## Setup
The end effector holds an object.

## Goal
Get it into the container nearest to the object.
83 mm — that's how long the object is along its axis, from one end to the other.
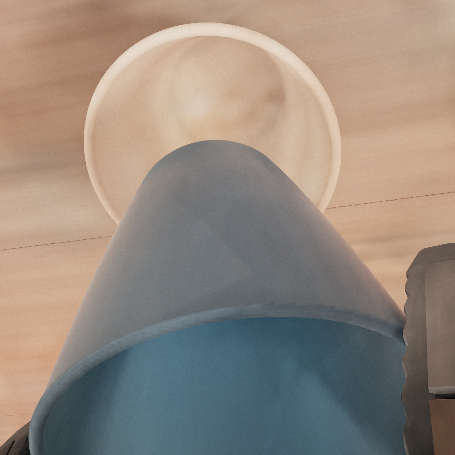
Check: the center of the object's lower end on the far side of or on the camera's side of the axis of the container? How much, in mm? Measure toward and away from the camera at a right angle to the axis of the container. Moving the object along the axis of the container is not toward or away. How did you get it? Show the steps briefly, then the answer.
Leading end at (212, 201), container at (209, 162)
Gap along the axis ≈ 10.4 mm
Pushed straight in, it lands at (215, 187)
Its miss has a component of 23.1 px away from the camera
Scale that way ≈ 2.6 px/mm
Offset = 23.1 / 2.6 = 8.9 mm
So: far side, 8.9 mm

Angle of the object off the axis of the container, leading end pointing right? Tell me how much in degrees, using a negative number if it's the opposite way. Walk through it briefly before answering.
Leading end at (212, 201)
50 mm back along its center line: (229, 318)
If it were straight, that would be at (194, 296)
The difference has a component of 39.6 px right
At about 4.05 px/mm, that's 39.6 / 4.05 = 9.8 mm
Its tail end leans asin(9.8 / 50) = 11° that way, so its leading end points left
So: -11

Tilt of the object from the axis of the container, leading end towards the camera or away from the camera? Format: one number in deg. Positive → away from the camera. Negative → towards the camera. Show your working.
Leading end at (212, 201)
50 mm back along its center line: (229, 318)
If it were straight, that would be at (194, 296)
The difference has a component of 18.0 px away from the camera
At about 3.16 px/mm, that's 18.0 / 3.16 = 5.7 mm
Its tail end leans asin(5.7 / 50) = 7° that way, so its leading end points towards the camera
So: -7
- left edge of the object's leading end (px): (140, 193)
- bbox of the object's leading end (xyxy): [140, 137, 283, 254]
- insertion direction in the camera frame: [0.08, -0.46, 0.88]
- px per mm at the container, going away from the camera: 2.7
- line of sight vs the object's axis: 37°
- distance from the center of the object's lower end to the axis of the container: 9.6 mm
